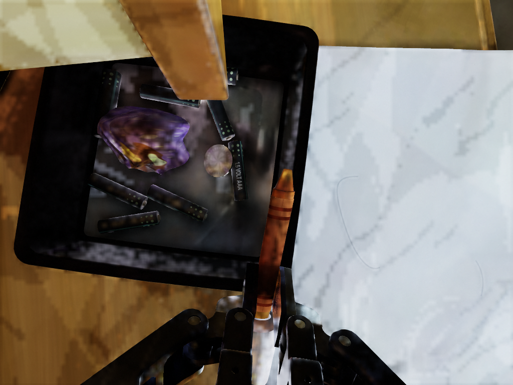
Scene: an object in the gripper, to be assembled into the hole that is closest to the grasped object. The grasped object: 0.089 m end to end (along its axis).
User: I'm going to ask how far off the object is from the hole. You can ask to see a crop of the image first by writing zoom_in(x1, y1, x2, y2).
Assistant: zoom_in(210, 260, 310, 360)
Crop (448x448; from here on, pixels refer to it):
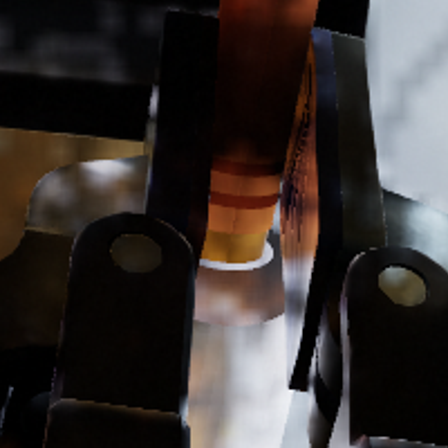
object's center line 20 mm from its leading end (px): (245, 120)
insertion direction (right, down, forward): [-0.14, 0.89, 0.44]
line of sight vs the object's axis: 51°
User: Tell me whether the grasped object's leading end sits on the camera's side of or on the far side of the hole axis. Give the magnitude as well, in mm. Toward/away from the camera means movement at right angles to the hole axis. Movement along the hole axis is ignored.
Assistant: 3.2 mm to the camera's side
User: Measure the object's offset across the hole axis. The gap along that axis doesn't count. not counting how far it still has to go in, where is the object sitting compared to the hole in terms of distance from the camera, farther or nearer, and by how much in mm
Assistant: nearer, 3.2 mm
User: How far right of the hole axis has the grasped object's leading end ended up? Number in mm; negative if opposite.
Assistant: 0.0
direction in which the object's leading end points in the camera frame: [-0.16, 0.92, 0.35]
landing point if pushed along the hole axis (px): (217, 265)
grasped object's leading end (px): (220, 251)
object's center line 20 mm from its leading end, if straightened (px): (243, 130)
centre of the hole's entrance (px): (221, 246)
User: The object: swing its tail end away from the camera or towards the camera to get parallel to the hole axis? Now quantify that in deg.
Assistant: 6° towards
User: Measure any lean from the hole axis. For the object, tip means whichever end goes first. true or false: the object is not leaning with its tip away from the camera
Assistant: true
